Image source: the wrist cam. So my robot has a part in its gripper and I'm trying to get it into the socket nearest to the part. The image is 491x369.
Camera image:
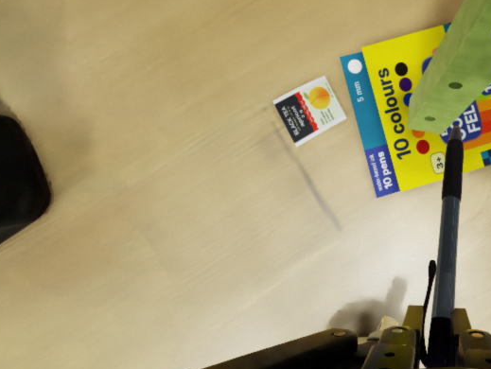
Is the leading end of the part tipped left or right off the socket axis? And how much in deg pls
right, 1°

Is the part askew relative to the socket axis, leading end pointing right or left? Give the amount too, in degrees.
right, 1°

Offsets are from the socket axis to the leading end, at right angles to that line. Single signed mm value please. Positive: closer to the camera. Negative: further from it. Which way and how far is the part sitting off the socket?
5.6

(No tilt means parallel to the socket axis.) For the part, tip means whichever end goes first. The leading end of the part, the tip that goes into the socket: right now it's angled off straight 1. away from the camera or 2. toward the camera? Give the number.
1

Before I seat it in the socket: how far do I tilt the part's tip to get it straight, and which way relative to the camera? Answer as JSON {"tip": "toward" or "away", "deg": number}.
{"tip": "toward", "deg": 18}

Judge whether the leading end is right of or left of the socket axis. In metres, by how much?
right, 0.0021 m

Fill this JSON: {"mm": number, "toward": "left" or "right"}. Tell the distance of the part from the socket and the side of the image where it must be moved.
{"mm": 2.1, "toward": "left"}

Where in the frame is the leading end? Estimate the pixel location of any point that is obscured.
x=456, y=126

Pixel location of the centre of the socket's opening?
x=455, y=85

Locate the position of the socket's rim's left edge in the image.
x=448, y=85

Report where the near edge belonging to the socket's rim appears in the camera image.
x=455, y=82

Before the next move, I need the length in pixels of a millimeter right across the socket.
1.4

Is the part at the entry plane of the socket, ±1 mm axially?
no

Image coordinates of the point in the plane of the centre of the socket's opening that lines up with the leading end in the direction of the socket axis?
x=458, y=81
